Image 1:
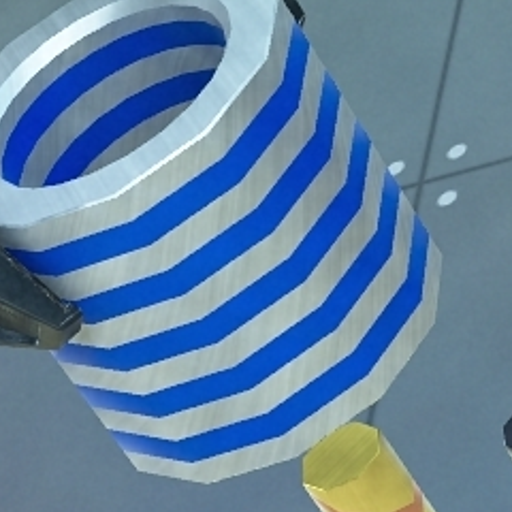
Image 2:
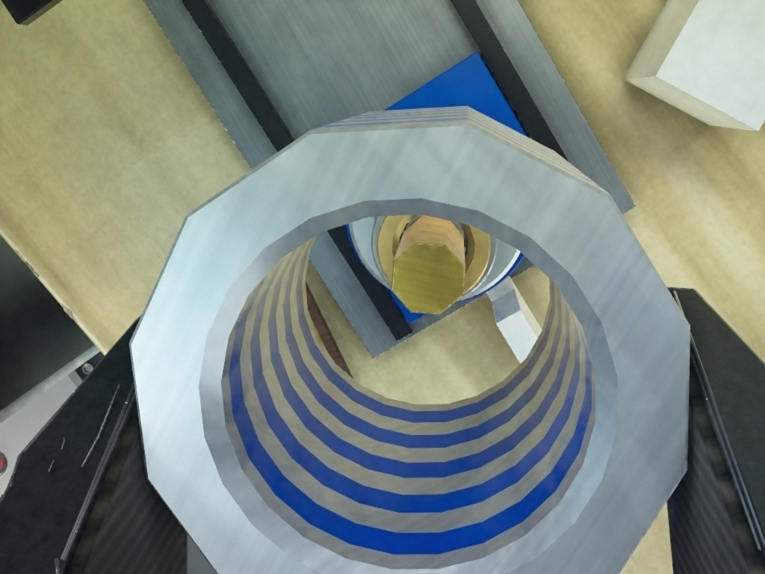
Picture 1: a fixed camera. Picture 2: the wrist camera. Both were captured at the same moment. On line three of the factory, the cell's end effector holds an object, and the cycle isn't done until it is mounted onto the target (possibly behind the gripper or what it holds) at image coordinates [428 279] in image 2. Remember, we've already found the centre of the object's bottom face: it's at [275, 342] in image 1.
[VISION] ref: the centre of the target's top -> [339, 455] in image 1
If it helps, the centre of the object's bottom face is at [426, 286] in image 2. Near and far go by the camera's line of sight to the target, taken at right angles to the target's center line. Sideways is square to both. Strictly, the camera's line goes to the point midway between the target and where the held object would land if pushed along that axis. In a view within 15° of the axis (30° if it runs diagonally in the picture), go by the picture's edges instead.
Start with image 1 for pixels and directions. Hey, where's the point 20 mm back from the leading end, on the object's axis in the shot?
[198, 229]
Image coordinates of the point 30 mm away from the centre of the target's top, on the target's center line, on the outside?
[230, 297]
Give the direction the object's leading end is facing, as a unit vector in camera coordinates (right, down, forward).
[0.45, 0.71, 0.54]
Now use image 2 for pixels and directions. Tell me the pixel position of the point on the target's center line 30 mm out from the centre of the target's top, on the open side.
[420, 329]
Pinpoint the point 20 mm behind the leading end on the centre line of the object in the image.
[418, 328]
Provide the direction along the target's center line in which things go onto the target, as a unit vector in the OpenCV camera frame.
[0.08, -0.21, 0.97]
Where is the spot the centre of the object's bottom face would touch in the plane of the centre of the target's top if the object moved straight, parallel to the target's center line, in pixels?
[431, 255]
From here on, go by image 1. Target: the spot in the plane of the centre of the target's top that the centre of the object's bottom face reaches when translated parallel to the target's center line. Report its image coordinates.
[358, 462]
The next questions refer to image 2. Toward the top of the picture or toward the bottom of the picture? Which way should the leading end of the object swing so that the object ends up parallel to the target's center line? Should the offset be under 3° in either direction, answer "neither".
neither
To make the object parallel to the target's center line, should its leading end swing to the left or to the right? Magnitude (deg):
1° left
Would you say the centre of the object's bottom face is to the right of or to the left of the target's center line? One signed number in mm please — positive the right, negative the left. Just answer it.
0.5
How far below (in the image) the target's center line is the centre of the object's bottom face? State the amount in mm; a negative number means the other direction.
-3.9
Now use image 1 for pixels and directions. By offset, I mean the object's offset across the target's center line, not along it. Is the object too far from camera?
No
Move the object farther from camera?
Yes
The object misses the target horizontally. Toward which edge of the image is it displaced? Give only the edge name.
right
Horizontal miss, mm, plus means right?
1.4 mm
